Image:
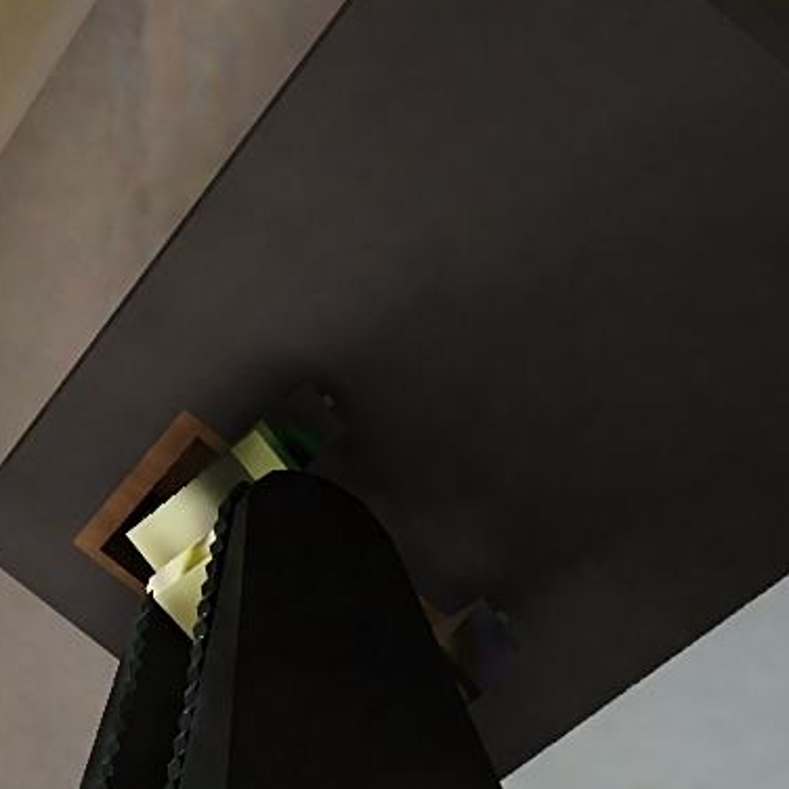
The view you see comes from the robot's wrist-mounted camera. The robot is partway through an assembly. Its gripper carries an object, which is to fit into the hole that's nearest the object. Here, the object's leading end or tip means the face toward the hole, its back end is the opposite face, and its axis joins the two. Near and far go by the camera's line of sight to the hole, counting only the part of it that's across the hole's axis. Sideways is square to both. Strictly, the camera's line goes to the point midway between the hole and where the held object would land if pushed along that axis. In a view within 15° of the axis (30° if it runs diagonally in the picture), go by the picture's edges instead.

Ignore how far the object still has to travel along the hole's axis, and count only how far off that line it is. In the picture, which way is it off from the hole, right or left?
right
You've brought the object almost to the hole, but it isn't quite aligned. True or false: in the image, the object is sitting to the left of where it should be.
False
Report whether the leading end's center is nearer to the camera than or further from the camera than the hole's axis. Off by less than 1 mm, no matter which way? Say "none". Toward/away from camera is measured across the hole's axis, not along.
Nearer
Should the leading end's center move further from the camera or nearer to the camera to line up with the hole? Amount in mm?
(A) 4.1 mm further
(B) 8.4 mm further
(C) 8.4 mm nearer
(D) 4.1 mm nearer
B
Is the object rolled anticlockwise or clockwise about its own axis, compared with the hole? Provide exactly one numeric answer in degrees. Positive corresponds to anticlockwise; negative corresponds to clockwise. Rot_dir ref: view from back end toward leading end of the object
-7
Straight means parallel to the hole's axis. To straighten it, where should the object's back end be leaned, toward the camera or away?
It should be leaned away from the camera.
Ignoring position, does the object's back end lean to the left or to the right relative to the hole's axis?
Left
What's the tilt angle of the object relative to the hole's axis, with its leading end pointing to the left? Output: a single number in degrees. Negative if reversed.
-11
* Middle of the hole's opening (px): x=272, y=594
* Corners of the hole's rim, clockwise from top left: x=196, y=436, x=457, y=642, x=341, y=738, x=99, y=549
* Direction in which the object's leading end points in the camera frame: [0.51, -0.39, 0.77]
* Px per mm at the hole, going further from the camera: 12.6
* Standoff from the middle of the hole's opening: 1.6 mm
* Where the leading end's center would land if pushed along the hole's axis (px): x=375, y=523
